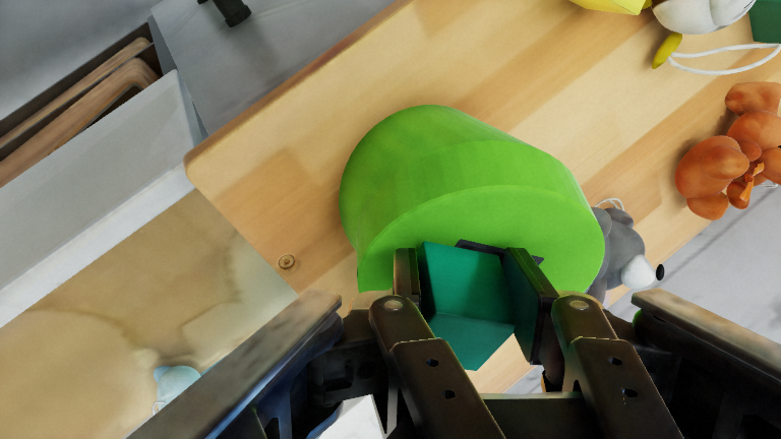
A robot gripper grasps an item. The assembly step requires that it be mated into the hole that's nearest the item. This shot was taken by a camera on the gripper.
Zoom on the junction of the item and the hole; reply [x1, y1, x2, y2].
[300, 149, 590, 439]
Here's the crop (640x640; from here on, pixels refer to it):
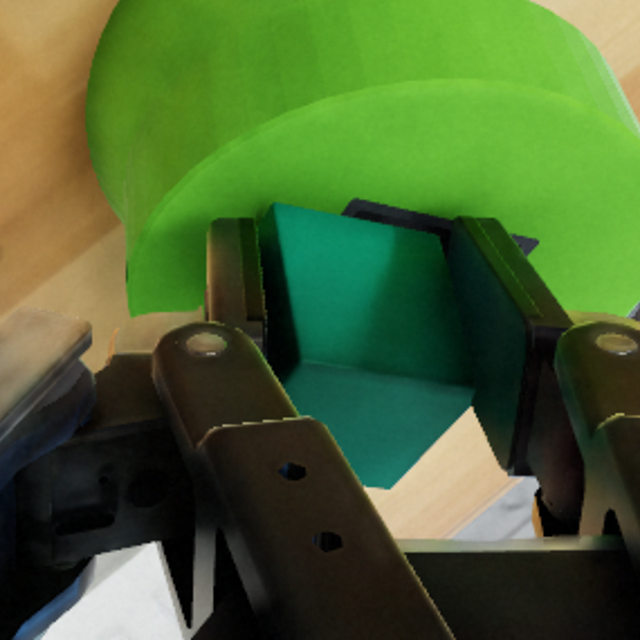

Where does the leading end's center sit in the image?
(317, 274)

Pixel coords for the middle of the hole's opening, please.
(397, 284)

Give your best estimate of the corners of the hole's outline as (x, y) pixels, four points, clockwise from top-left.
(359, 209), (523, 246), (430, 349), (278, 321)

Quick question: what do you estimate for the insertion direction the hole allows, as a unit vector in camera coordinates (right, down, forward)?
[-0.06, -0.71, 0.70]

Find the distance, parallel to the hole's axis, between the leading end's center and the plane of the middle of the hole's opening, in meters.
0.0016 m

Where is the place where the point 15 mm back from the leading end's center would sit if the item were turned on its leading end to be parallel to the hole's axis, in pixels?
(331, 351)

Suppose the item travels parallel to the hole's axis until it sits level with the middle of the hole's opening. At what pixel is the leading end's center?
(316, 266)

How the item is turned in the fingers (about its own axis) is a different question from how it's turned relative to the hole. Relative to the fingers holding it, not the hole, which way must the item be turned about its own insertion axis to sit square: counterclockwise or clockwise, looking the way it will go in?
Counterclockwise

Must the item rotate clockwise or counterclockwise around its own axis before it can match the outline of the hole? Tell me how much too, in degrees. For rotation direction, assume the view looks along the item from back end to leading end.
0 deg

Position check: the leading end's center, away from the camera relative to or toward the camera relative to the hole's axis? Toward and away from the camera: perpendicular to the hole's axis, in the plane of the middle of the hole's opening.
toward

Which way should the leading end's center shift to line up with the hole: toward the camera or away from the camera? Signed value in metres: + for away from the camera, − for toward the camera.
0.0091

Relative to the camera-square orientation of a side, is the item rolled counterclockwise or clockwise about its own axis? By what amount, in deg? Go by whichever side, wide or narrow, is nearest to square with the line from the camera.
clockwise, 32 deg

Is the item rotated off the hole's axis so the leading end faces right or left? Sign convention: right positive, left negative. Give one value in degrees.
-1

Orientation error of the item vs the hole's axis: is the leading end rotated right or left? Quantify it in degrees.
left, 1 deg

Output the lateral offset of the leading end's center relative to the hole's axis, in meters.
0.0154 m
